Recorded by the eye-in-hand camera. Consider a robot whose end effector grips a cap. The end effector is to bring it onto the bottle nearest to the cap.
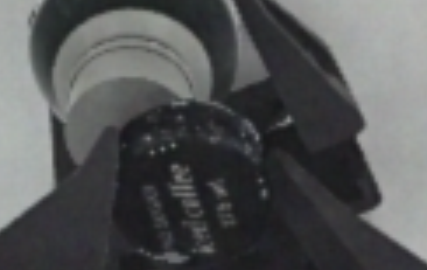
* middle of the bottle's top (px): x=129, y=134
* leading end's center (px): x=185, y=160
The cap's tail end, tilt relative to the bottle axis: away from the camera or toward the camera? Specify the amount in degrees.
2° away
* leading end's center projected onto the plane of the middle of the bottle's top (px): x=185, y=150
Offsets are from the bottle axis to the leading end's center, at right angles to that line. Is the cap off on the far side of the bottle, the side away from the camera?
Yes
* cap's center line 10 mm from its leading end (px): x=188, y=185
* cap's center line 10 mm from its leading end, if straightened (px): x=187, y=184
